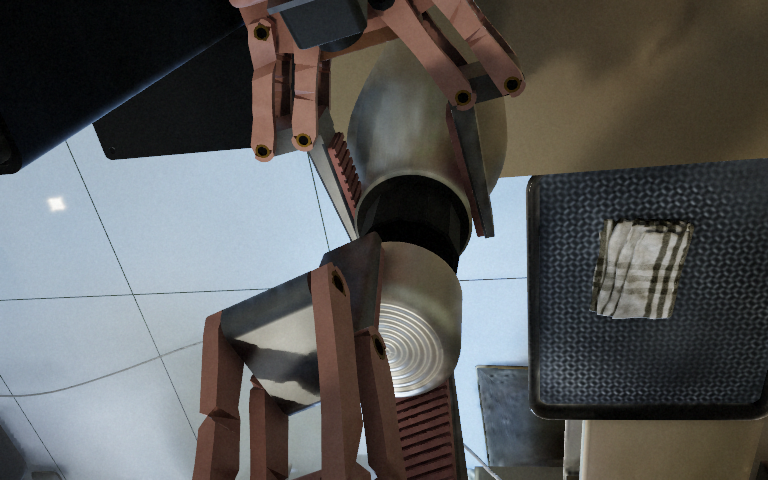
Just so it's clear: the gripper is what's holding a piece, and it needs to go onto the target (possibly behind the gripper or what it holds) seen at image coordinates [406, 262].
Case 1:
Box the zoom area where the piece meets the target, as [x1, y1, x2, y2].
[300, 170, 490, 360]
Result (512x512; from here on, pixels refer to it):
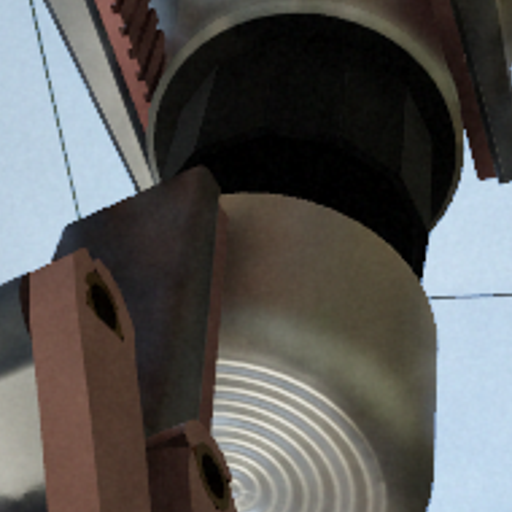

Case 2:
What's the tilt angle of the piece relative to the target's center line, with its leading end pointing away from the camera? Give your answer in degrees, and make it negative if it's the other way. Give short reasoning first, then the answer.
Leading end at [270, 332]
20 mm back along its center line: [243, 431]
If it were straight, that would be at [253, 429]
The difference has a component of 4.0 px farther from the camera
At about 6.26 px/mm, that's 4.0 / 6.26 = 0.6 mm
Its rear end leans asin(0.6 / 20) = 2° that way, so its leading end points closer to the camera
Final answer: -2

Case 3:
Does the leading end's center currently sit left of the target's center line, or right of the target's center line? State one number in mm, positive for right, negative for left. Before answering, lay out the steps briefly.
Leading end at [270, 332], target at [286, 248]
Gap along the axis ≈ 17.6 mm
Pushed straight on, it lands at [282, 258]
Its miss has a component of 2.7 px left
Scale that way ≈ 7.04 px/mm
Offset = 2.7 / 7.04 = 0.4 mm
Final answer: -0.4

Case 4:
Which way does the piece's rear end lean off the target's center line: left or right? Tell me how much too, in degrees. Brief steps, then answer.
Leading end at [270, 332]
20 mm back along its center line: [243, 431]
If it were straight, that would be at [253, 429]
The difference has a component of 10.3 px left
At about 8.16 px/mm, that's 10.3 / 8.16 = 1.3 mm
Its rear end leans asin(1.3 / 20) = 4° that way, so its leading end points right
Final answer: 4 deg left

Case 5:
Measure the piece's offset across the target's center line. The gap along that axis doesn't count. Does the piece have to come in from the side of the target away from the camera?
Yes

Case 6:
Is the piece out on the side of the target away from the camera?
Yes
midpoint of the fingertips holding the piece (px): [243, 376]
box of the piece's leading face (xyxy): [107, 190, 437, 458]
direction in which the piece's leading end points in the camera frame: [0.19, -0.53, 0.82]
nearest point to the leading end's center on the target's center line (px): [274, 321]
